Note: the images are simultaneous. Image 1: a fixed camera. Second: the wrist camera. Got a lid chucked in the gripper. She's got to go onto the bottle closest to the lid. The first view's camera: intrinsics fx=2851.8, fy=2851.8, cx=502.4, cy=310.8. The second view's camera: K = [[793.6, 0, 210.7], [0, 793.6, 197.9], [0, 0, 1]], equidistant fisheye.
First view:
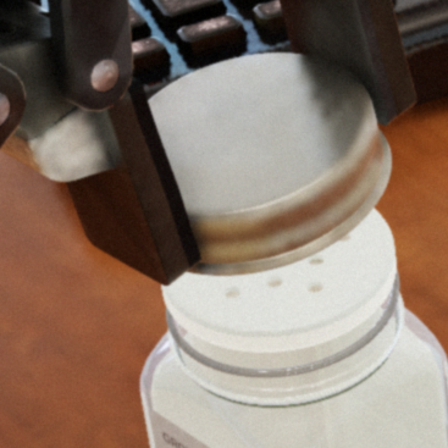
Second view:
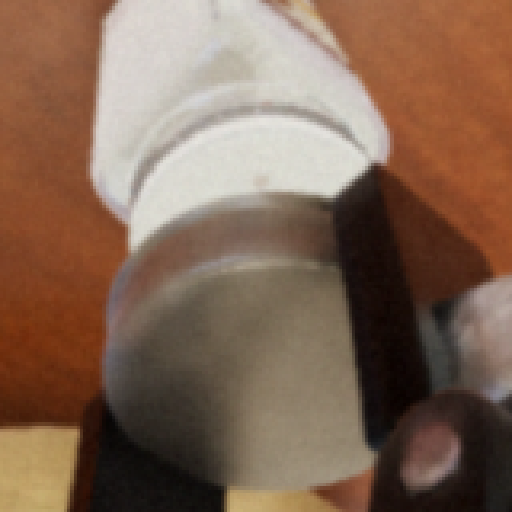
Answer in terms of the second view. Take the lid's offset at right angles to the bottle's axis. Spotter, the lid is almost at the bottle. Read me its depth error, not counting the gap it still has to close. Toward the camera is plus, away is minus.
-1.6 mm

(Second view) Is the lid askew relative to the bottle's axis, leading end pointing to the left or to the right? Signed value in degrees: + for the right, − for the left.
6.8

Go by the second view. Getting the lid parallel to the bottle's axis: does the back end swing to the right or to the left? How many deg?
6.8° right

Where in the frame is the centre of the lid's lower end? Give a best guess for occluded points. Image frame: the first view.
(258, 187)

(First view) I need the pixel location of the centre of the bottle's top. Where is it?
(276, 253)

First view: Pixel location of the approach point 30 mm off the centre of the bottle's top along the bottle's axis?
(255, 109)

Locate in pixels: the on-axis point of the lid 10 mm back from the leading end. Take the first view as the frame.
(244, 140)

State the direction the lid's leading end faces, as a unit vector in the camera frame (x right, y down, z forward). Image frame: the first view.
[0.18, 0.74, 0.65]

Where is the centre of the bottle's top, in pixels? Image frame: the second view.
(264, 249)

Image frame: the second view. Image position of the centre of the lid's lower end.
(273, 329)

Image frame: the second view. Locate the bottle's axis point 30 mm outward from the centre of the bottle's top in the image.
(299, 398)

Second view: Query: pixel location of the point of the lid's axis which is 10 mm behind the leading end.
(275, 383)

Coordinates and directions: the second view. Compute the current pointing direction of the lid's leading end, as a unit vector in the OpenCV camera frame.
[0.03, -0.55, 0.84]

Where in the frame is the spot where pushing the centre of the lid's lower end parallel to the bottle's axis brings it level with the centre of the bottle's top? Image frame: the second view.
(257, 260)

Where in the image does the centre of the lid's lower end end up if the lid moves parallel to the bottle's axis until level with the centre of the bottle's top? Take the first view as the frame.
(269, 260)
